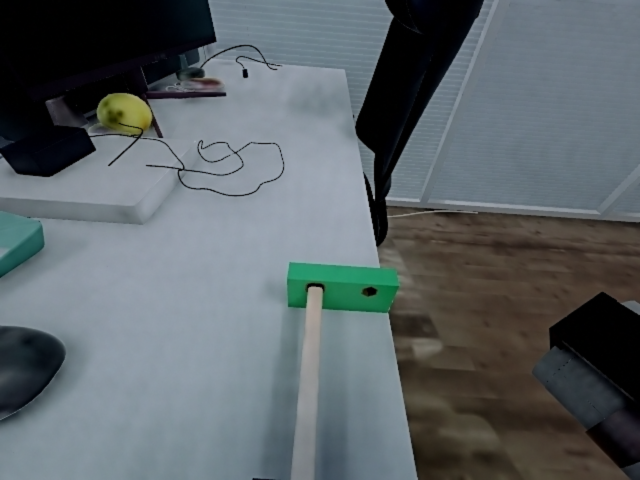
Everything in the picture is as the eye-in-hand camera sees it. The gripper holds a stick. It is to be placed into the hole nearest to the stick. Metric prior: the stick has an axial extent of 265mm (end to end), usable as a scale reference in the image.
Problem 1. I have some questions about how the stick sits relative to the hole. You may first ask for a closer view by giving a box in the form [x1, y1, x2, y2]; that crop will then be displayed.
[260, 240, 360, 340]
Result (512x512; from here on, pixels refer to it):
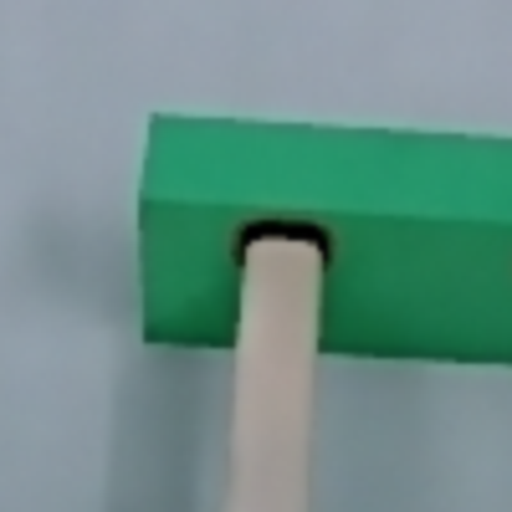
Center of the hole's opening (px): (283, 247)
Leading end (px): (283, 259)
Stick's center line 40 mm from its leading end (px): (268, 474)
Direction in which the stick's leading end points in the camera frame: [0.04, -0.68, 0.73]
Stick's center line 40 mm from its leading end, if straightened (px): (272, 473)
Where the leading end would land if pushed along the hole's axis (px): (283, 256)
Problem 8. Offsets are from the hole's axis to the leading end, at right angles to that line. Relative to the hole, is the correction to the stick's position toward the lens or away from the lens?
Toward the lens
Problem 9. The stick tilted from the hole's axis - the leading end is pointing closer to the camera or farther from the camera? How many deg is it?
0°
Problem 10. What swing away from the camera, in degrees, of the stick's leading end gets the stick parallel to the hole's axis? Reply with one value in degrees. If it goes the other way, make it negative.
0
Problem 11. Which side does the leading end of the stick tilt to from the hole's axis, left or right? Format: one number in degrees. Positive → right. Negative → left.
+1
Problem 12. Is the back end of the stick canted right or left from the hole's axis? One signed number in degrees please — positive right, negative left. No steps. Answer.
-1
